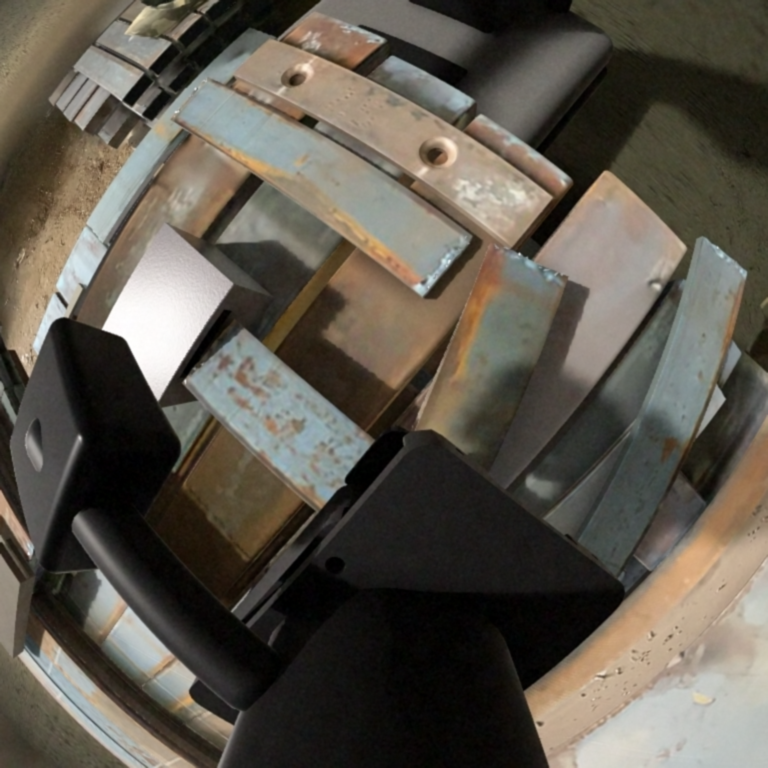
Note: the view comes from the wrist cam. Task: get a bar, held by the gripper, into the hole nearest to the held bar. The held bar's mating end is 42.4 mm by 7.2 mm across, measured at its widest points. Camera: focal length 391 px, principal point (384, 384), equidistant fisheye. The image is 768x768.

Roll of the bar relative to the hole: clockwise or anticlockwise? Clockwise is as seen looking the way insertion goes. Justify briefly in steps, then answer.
Across its leading end, its midline runs from (184, 383) to (235, 319)
Matched to the hole, that would run from (189, 383) to (230, 317)
So it's rolled about 14° clockwise
So: clockwise
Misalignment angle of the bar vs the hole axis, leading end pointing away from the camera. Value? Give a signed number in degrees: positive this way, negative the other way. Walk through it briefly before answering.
If it were straight, the bar would be seen about 65° from end-on
It's seen about 61° from end-on
Its back end leans 65 - 61 = 4° nearer to the camera, so its leading end points further from the camera
So: 4
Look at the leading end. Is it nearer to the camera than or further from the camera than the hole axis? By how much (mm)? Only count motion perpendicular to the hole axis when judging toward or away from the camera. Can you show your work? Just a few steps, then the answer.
Leading end at (209, 351), hole at (204, 344)
Gap along the axis ≈ 2.7 mm
Pushed straight in, it lands at (205, 348)
Its miss has a component of 3.3 px further from the camera
Scale that way ≈ 0.85 px/mm
Offset = 3.3 / 0.85 = 3.9 mm
So: further, 3.9 mm
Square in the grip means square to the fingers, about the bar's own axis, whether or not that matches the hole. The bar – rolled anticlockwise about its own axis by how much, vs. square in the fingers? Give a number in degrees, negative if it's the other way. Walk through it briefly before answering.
Across its leading end, its midline runs from (184, 383) to (235, 319)
Square in the fingers, that would run from (188, 383) to (231, 317)
So it's rolled about 11° clockwise
So: -11
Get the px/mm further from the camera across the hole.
0.9
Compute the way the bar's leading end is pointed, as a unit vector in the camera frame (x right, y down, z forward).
[-0.77, -0.63, 0.12]
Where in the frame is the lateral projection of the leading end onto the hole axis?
(207, 348)
